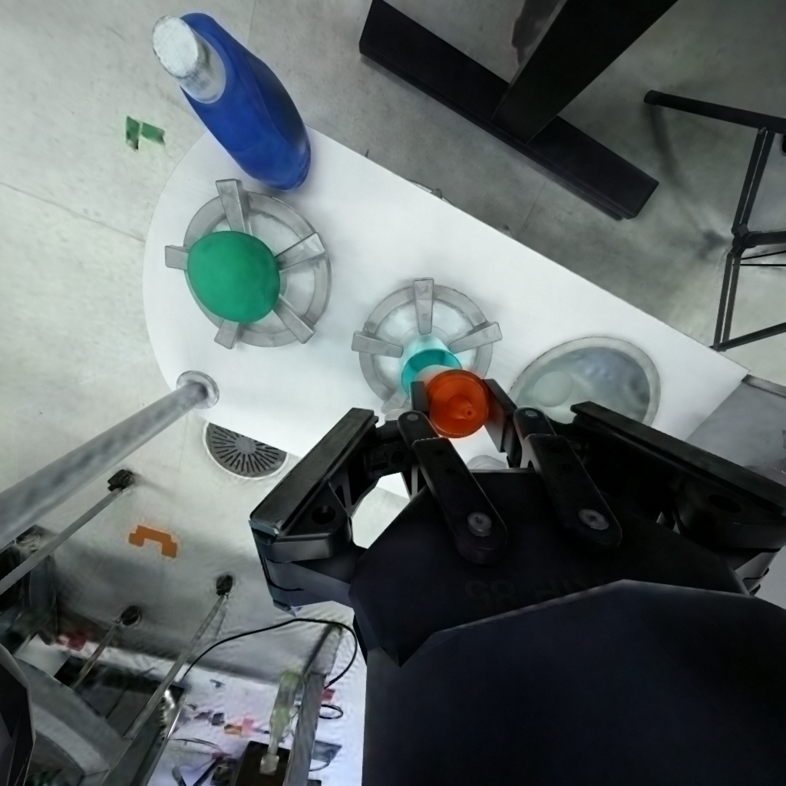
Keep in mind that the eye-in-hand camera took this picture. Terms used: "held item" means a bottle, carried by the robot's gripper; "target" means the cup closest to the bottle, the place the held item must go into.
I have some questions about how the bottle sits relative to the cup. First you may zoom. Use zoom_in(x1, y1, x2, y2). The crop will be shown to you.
zoom_in(320, 300, 590, 570)
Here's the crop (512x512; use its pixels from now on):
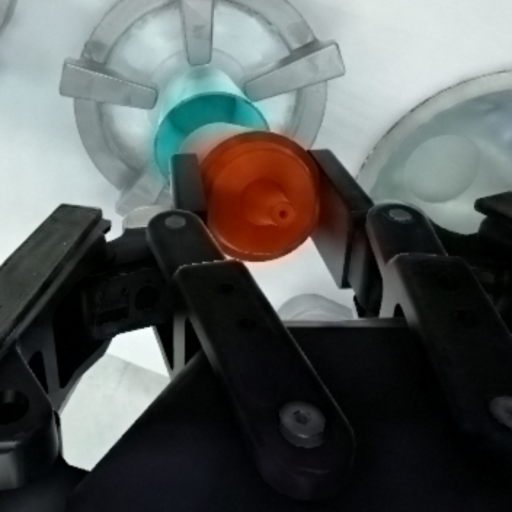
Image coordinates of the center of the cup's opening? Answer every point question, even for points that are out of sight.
(212, 149)
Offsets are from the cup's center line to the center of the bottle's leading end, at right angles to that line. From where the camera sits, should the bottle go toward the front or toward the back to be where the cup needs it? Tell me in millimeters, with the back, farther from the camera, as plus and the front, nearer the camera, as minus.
-6 mm
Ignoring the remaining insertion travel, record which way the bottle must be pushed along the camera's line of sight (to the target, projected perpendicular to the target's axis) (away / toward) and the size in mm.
Toward, 6 mm
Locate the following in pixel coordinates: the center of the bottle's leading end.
(219, 165)
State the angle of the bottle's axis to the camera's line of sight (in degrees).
10°
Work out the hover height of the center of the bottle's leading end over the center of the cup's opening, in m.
0.005 m
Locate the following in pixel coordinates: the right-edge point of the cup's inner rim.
(268, 133)
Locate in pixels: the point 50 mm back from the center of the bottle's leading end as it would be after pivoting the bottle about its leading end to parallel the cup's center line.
(235, 223)
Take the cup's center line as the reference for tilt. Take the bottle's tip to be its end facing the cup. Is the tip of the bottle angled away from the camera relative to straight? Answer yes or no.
yes
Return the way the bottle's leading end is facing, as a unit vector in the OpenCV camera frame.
[0.04, -0.17, 0.98]
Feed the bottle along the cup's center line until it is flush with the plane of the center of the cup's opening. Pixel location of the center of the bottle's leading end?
(217, 161)
